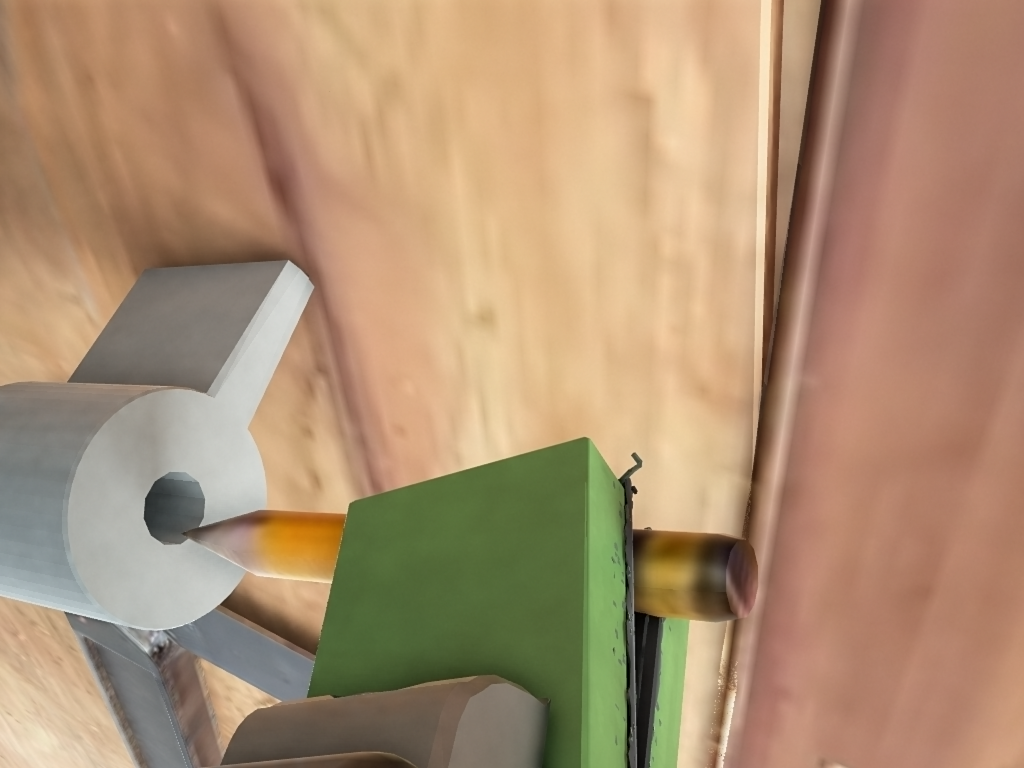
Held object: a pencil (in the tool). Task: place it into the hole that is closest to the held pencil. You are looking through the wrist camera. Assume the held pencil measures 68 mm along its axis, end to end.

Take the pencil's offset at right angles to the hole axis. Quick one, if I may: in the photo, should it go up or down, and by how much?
Up, 2.8 mm

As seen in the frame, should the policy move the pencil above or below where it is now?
Above

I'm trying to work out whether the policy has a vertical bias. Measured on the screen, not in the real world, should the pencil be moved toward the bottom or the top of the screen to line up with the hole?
Top

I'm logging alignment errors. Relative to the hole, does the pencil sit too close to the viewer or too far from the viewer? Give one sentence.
It sits too close to the viewer.

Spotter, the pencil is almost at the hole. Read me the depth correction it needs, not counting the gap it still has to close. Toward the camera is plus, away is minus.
-1.8 mm

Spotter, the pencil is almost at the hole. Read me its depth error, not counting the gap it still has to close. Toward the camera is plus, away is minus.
+1.8 mm

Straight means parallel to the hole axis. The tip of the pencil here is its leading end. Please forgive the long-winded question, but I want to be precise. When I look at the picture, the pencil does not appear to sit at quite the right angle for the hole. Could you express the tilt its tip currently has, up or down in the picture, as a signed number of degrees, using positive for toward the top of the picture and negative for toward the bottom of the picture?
-3.0°

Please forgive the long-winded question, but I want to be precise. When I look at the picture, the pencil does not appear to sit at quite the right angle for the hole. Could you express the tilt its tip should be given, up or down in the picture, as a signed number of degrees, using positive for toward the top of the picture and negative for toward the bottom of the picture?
+3.0°

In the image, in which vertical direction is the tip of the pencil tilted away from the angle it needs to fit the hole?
Down

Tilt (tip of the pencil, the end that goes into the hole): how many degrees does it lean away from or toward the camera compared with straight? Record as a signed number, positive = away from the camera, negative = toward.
-1.7°

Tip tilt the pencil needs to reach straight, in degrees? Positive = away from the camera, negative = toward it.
+1.7°

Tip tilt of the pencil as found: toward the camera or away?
As found, the tip is tilted 1.7° toward the camera.
